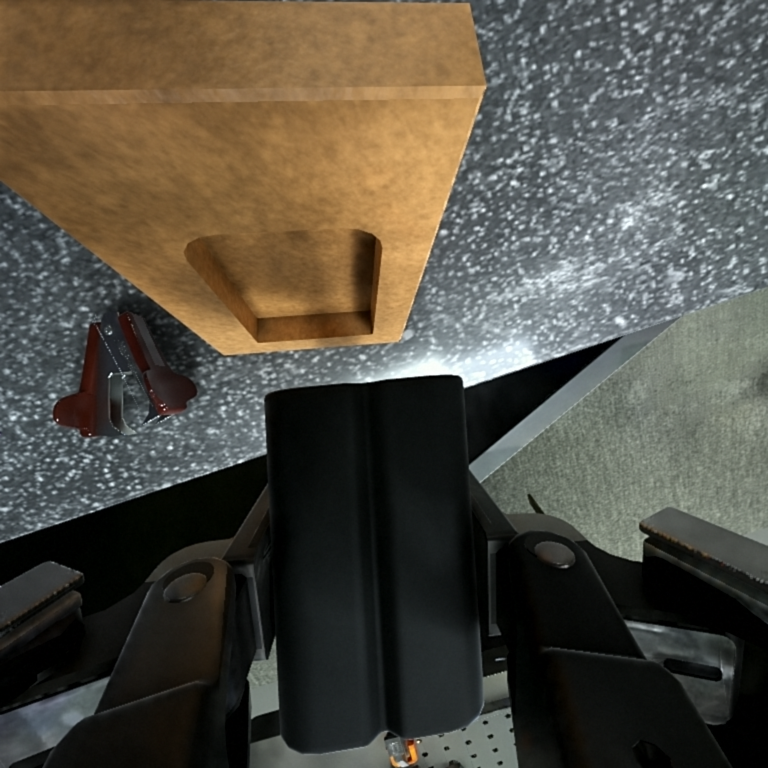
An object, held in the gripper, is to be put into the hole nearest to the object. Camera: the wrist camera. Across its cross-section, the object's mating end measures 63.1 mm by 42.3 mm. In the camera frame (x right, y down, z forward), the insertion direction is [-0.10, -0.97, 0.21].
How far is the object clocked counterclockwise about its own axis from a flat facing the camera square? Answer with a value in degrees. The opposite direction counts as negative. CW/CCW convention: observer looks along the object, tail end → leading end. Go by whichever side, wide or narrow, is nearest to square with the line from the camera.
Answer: -1
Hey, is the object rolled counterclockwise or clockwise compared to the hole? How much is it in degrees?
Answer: counterclockwise, 1 deg
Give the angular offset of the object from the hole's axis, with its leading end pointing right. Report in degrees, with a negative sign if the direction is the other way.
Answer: 0
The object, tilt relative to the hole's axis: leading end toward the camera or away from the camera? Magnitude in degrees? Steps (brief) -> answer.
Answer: If it were straight, the object would be seen about 79° from end-on
It's seen about 85° from end-on
Its tail end leans 85 - 79 = 6° away from the camera, so its leading end points toward the camera
=> toward, 6 deg
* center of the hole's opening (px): (303, 301)
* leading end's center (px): (363, 392)
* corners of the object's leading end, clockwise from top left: (252, 389), (472, 369), (419, 394), (305, 404)
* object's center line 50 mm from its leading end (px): (381, 579)
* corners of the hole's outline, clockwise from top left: (166, 236), (384, 226), (373, 334), (257, 343)
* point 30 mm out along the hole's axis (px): (309, 402)
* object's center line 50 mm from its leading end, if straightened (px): (382, 588)
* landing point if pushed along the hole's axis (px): (354, 297)
